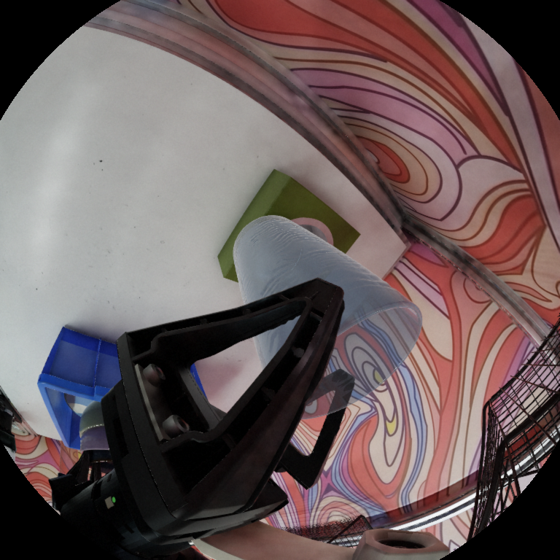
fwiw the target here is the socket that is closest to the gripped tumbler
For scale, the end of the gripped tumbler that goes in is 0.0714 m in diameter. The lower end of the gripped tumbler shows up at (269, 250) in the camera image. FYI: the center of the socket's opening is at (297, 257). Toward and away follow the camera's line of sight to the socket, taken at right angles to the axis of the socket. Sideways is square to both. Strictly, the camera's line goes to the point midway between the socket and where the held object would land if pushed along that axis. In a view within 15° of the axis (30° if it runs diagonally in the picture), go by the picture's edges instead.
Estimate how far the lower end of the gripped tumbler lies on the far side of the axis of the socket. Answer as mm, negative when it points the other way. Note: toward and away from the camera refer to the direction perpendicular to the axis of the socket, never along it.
-32
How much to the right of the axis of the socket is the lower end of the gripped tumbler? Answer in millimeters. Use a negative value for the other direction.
-18
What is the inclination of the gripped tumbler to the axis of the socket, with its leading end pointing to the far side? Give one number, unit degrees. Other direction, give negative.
7
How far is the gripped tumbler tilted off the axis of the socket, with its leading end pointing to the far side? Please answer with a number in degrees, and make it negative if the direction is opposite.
7
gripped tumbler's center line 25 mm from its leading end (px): (277, 262)
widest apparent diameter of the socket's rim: 71 px
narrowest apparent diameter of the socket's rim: 53 px
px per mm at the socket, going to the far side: 0.7
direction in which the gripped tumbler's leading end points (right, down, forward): [-0.33, -0.51, 0.80]
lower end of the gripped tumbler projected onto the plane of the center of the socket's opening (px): (267, 247)
